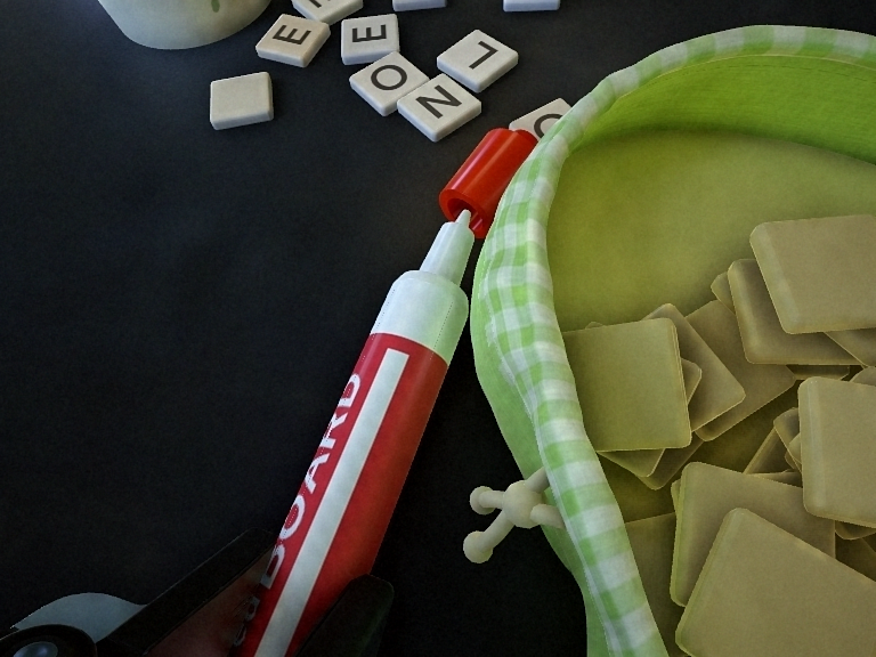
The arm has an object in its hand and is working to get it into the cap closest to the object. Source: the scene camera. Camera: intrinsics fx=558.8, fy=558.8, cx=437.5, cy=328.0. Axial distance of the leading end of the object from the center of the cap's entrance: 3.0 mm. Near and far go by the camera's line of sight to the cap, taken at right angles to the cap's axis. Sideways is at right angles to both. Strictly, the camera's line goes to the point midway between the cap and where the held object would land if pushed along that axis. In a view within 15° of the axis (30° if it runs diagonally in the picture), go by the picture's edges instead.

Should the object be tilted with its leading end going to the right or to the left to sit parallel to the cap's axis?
right
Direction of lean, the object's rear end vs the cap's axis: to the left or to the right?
right
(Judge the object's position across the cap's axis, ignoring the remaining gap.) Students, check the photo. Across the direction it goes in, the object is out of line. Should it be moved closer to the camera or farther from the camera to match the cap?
Farther
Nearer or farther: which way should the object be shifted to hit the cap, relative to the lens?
Farther
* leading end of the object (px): (467, 211)
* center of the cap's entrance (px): (464, 214)
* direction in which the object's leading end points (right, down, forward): [0.35, -0.86, 0.37]
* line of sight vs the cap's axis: 60°
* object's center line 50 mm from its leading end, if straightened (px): (327, 373)
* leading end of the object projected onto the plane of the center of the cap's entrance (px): (474, 203)
